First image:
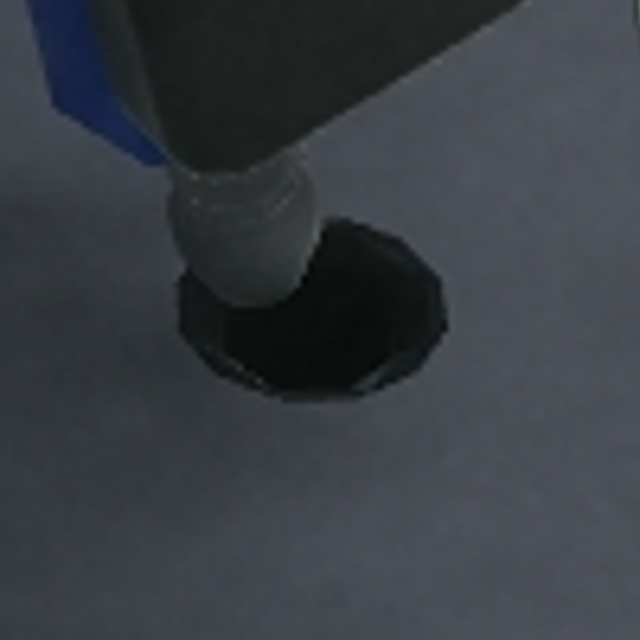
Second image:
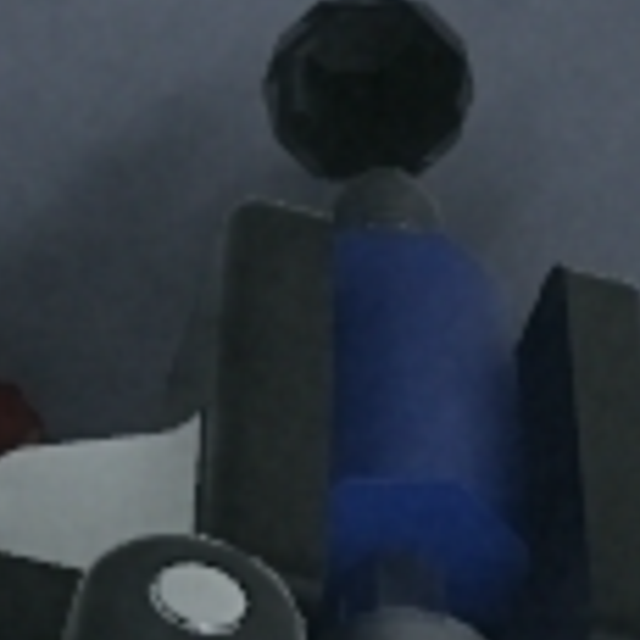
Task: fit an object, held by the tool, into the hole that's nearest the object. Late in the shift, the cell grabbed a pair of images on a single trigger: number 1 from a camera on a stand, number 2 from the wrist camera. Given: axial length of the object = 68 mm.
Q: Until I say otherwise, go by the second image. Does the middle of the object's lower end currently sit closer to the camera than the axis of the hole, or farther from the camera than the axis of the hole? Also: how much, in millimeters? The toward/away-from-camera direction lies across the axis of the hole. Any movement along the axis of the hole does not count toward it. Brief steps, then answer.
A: The second image: leading end at [383, 195], hole at [369, 90]
The first image: leading end at [257, 275], hole at [311, 306]
Let g be the gap along the axis, d the offset away from the second image's camera, and s the offset to the right in the second image
s ≈ -0.3 mm
In the second image it looks 7.6 mm out along the axis: 0.31 g + 0.95 d = 7.6
In the first image it looks 1.5 mm out along the axis: 0.73 g - 0.61 d - 0.32 s = 1.5
Solving: g = 6.8 mm, d = 5.8 mm
=> 5.8 mm farther
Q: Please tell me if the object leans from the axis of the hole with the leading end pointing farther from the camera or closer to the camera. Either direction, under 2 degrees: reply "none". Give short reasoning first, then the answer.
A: Leading end at [383, 195]
50 mm back along its center line: [395, 632]
If it were straight, that would be at [434, 485]
The difference has a component of 144.1 px farther from the camera
At about 15.79 px/mm, that's 144.1 / 15.79 = 9.1 mm
Its rear end leans asin(9.1 / 50) = 10° that way, so its leading end points closer to the camera
=> Closer
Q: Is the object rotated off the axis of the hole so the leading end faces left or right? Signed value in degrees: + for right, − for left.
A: 4
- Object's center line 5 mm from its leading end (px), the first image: [244, 214]
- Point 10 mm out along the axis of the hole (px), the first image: [318, 171]
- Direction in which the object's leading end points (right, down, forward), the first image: [0.15, 0.65, 0.74]
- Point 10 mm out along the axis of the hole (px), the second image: [377, 133]
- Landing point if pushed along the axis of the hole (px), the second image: [377, 164]
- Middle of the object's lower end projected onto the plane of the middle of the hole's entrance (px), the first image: [253, 365]
